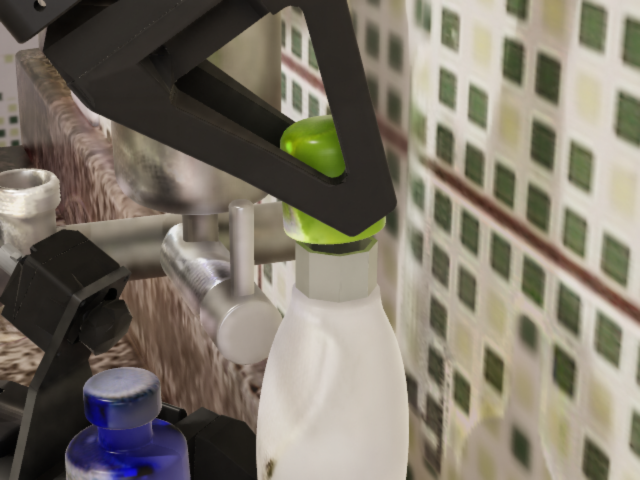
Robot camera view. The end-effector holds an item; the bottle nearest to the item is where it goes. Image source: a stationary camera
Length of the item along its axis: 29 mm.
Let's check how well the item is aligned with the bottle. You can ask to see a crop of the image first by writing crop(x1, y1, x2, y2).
crop(230, 50, 450, 270)
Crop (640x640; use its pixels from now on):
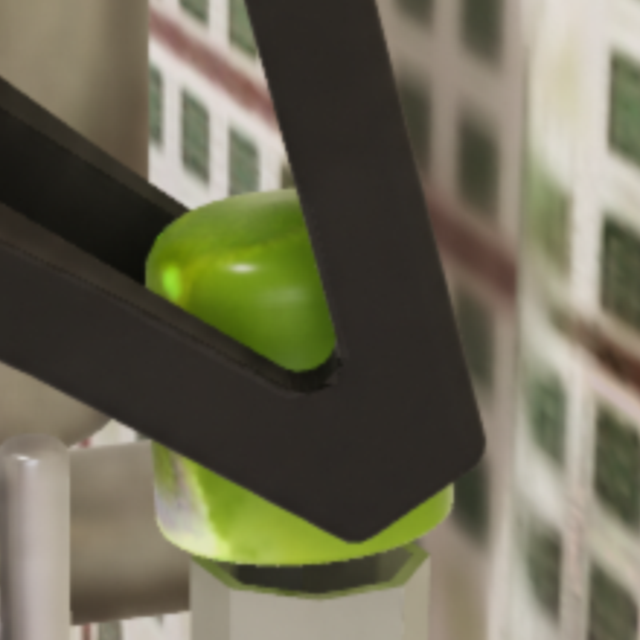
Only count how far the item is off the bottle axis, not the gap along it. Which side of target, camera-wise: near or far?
Far.
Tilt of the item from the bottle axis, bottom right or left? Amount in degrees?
4 deg right
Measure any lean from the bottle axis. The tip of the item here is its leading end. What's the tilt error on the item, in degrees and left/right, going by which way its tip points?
4° right
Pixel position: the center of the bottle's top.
(310, 555)
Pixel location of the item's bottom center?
(305, 515)
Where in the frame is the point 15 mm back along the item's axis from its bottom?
(295, 355)
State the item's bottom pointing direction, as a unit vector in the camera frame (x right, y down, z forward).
[0.06, 0.93, 0.36]
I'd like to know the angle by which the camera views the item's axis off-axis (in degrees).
70
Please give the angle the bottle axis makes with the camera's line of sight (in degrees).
68
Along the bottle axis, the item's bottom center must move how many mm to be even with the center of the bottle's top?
3.1 mm
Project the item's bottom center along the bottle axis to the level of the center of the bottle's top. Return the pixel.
(304, 548)
